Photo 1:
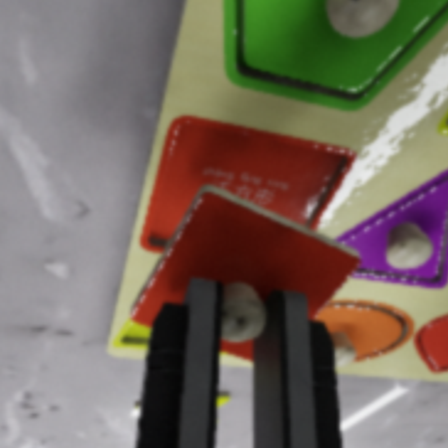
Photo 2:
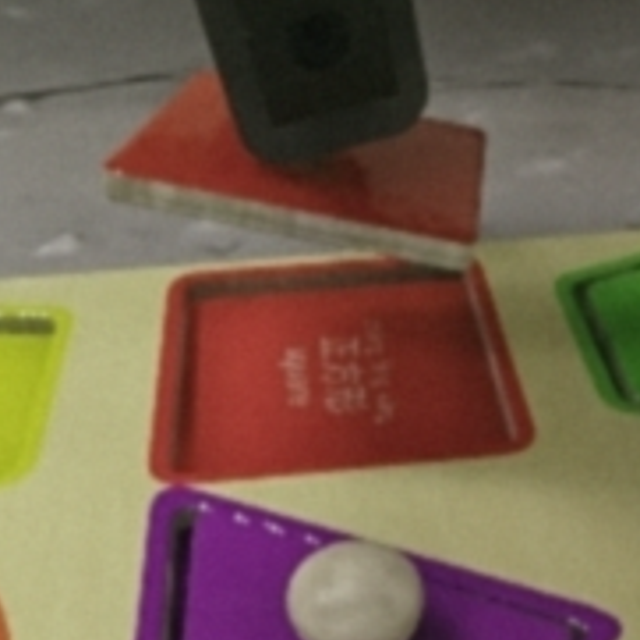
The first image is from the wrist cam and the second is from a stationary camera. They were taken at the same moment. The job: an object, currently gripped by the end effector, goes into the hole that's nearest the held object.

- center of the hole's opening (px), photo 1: x=242, y=204
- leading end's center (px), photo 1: x=241, y=282
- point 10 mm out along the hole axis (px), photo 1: x=245, y=231
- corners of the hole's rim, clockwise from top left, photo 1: x=179, y=120, x=352, y=156, x=288, y=265, x=145, y=246
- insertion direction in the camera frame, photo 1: [-0.09, -0.80, 0.59]
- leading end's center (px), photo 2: x=316, y=172
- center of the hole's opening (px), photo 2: x=335, y=352
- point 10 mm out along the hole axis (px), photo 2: x=330, y=292
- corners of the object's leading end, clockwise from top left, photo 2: x=197, y=93, x=482, y=152, x=470, y=274, x=96, y=198
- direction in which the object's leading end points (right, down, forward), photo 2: [-0.18, 0.83, 0.53]
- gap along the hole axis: 26.4 mm
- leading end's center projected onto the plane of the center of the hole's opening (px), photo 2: x=330, y=343
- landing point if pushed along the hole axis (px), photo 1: x=233, y=204

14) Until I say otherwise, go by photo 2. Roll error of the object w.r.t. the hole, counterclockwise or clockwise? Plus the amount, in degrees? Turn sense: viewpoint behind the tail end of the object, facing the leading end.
clockwise, 12.5 degrees

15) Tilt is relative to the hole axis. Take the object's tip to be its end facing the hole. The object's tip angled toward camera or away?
toward

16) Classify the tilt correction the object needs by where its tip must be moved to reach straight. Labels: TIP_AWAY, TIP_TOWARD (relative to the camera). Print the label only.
TIP_AWAY

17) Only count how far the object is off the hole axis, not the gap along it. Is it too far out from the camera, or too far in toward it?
Too far out from the camera, 2.4 mm.

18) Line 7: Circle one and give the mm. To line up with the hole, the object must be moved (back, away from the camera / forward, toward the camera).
Forward, toward the camera, 2.4 mm

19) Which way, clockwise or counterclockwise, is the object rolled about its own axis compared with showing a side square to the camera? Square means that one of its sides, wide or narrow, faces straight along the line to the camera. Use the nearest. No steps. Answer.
clockwise

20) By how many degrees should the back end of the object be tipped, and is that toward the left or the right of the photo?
11.6°, toward the left.

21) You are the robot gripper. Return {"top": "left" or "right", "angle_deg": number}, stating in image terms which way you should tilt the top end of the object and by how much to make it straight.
{"top": "left", "angle_deg": 11.6}

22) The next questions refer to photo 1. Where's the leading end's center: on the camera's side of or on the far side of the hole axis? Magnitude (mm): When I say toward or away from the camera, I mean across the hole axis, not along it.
camera's side, 0.4 mm
